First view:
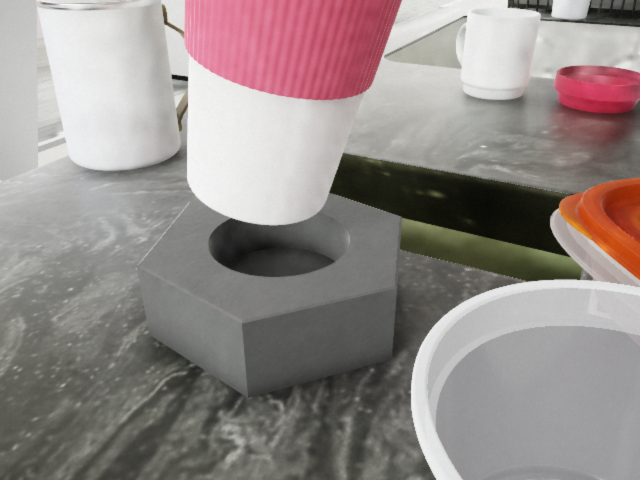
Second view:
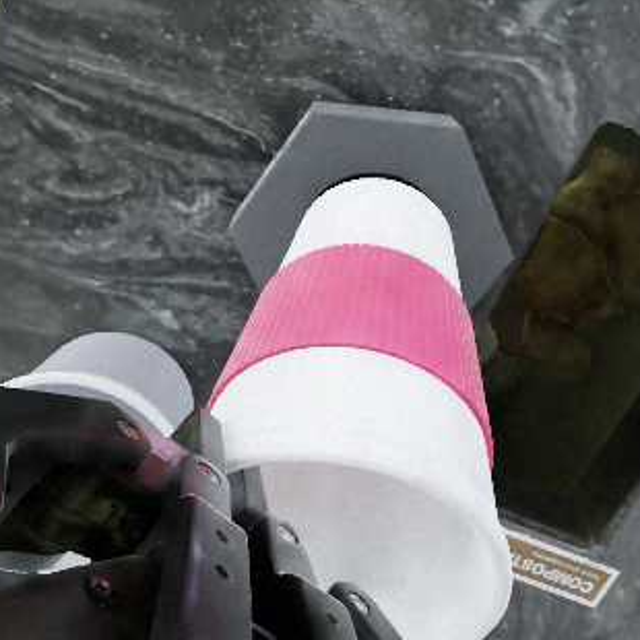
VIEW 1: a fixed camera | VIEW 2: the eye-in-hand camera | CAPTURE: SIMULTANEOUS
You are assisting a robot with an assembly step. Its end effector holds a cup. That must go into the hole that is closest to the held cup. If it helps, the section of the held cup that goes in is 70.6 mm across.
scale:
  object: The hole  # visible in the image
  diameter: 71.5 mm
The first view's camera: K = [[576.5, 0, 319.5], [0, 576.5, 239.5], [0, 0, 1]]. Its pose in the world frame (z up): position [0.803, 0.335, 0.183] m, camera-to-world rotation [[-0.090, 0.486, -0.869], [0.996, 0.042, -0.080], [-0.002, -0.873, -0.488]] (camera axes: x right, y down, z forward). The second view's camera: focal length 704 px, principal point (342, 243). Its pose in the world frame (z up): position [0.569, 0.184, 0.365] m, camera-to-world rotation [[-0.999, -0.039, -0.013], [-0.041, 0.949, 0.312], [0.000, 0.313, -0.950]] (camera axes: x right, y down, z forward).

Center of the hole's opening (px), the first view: (279, 238)
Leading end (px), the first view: (257, 185)
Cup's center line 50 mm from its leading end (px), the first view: (275, 88)
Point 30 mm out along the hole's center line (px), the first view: (277, 184)
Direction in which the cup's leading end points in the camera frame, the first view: [-0.22, 0.78, 0.58]
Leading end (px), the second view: (375, 245)
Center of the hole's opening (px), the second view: (371, 244)
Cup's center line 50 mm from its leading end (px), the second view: (365, 313)
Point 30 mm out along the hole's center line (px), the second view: (374, 266)
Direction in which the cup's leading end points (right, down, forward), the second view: [0.11, -0.52, 0.85]
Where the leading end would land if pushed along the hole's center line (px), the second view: (372, 226)
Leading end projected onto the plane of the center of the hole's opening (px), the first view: (261, 238)
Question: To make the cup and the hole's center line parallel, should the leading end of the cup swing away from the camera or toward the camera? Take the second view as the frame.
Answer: Away
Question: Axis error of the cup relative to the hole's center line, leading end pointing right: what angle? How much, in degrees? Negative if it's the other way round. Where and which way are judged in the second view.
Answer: 8
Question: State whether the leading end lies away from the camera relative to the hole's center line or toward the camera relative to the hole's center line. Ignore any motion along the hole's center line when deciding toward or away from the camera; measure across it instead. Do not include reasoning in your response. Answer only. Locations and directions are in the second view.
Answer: Toward
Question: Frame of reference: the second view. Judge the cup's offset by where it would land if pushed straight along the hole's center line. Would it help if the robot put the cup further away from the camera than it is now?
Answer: Yes
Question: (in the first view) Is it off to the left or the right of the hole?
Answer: left
